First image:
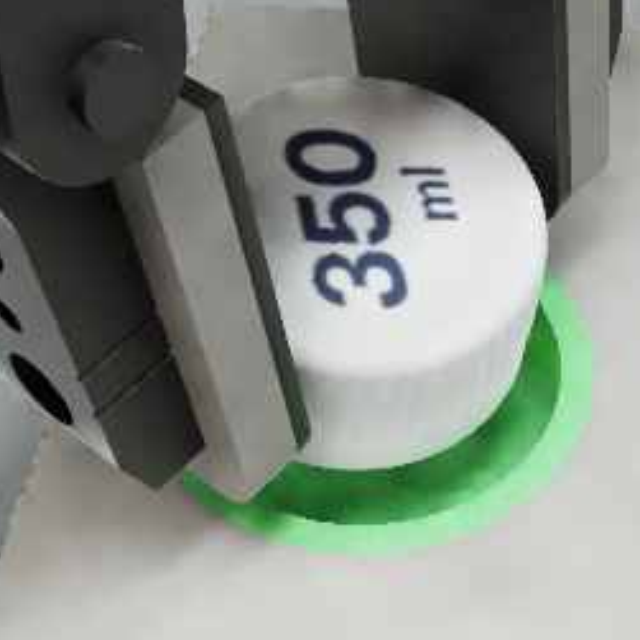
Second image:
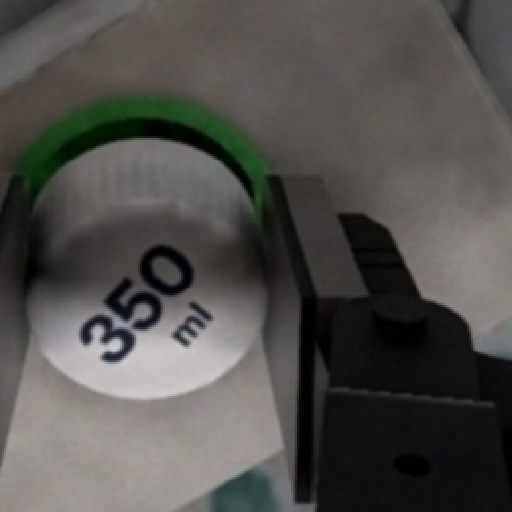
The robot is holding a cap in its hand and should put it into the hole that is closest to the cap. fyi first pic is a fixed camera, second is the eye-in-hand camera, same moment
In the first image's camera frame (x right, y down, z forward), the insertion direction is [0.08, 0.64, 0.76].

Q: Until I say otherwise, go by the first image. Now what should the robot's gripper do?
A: Swing the cap's tail end 7 deg left and 8 deg away from the camera, pivoting on its leading end. Move the cap 0.001 m right and 0.001 m toward the camera. Then push it straight in.
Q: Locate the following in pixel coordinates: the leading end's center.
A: (349, 318)
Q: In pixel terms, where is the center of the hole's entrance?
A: (371, 368)
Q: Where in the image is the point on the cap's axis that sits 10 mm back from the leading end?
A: (357, 245)
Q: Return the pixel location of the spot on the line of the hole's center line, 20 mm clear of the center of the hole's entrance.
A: (352, 200)
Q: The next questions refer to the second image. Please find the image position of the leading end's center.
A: (142, 236)
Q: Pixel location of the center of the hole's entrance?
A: (140, 234)
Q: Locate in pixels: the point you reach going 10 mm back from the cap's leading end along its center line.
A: (146, 284)
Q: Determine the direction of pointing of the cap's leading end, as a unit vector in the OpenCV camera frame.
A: [-0.04, -0.41, 0.91]
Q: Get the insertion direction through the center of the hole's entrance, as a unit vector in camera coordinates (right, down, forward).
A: [-0.04, -0.24, 0.97]
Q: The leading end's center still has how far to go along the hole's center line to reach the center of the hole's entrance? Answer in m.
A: 0.005 m
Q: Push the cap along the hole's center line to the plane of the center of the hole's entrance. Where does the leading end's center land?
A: (140, 220)
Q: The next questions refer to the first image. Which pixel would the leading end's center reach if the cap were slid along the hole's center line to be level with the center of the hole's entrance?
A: (354, 357)
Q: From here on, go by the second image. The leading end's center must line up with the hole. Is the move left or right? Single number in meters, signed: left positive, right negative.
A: 0.000
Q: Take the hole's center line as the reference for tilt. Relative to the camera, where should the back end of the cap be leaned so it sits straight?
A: Toward the camera
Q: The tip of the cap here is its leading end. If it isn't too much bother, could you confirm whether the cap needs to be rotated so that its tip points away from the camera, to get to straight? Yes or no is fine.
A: Yes
